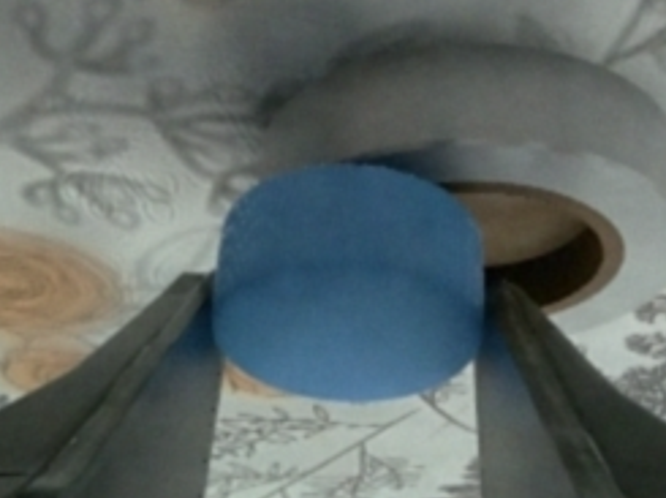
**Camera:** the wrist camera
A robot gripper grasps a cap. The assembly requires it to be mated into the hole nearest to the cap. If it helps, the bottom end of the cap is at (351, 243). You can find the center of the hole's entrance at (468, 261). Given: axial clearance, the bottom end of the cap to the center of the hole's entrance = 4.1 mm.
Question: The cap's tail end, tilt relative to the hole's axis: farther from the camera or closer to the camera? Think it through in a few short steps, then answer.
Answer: If it were straight, the cap would be seen about 62° from end-on
It's seen about 55° from end-on
Its tail end leans 62 - 55 = 7° closer to the camera, so its leading end points farther from the camera
Final answer: closer
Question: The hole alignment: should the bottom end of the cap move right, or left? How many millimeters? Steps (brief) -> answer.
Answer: Leading end at (351, 243), hole at (468, 261)
Gap along the axis ≈ 4.1 mm
Pushed straight in, it lands at (352, 215)
Its miss has a component of 116.5 px left
Scale that way ≈ 7.66 px/mm
Offset = 116.5 / 7.66 = 15.2 mm
Final answer: right, 15.2 mm
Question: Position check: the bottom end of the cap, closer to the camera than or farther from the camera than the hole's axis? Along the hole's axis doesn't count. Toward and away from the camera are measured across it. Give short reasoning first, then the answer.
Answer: Leading end at (351, 243), hole at (468, 261)
Gap along the axis ≈ 4.1 mm
Pushed straight in, it lands at (352, 215)
Its miss has a component of 44.9 px closer to the camera
Scale that way ≈ 3.7 px/mm
Offset = 44.9 / 3.7 = 12.1 mm
Final answer: closer
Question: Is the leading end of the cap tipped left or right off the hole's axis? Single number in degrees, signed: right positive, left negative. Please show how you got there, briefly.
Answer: Leading end at (351, 243)
10 mm back along its center line: (347, 312)
If it were straight, that would be at (348, 317)
The difference has a component of 0.7 px left
At about 8.34 px/mm, that's 0.7 / 8.34 = 0.1 mm
Its tail end leans asin(0.1 / 10) = 1° that way, so its leading end points right
Final answer: 1
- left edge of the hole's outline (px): (335, 260)
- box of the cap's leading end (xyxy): [221, 161, 482, 313]
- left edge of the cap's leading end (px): (221, 242)
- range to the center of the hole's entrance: 16.2 cm
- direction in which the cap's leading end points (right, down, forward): [0.04, -0.76, 0.65]
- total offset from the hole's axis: 19.5 mm
